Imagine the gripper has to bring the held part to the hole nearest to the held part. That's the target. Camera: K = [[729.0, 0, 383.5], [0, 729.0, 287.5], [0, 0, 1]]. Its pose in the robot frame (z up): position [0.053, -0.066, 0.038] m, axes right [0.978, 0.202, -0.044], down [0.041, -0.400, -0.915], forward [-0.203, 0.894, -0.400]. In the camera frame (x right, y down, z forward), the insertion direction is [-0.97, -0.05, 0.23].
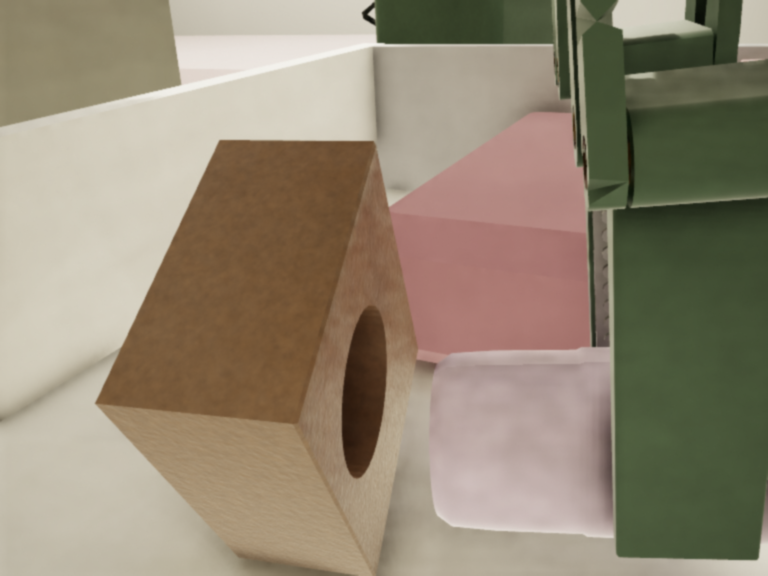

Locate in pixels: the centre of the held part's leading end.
(439, 437)

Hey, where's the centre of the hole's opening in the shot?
(366, 390)

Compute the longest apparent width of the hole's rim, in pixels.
174 px

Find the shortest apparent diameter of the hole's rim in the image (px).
42 px

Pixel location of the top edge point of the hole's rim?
(374, 305)

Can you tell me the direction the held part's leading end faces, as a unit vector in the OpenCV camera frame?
[-0.98, 0.03, 0.20]

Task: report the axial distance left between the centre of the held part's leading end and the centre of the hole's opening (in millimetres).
18 mm

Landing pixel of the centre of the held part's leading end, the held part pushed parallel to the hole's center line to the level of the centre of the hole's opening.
(359, 429)

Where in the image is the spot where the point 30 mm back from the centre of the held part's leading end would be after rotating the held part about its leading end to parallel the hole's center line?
(583, 452)

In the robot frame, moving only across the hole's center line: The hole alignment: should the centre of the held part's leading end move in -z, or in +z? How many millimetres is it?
+z, 6 mm

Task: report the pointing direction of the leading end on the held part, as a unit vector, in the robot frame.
[-1.00, -0.03, -0.06]

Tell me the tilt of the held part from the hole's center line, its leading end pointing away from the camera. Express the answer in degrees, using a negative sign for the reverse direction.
-1

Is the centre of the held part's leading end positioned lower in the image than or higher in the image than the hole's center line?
lower

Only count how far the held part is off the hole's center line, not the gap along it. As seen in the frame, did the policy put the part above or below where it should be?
Below

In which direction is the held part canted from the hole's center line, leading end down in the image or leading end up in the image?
down

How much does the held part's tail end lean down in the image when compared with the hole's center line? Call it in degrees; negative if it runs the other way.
-5

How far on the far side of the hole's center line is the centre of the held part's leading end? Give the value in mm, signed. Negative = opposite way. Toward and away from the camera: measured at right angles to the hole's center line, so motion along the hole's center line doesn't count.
-3

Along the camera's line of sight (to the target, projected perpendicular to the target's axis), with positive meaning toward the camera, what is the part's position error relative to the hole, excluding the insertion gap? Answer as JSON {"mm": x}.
{"mm": 3}
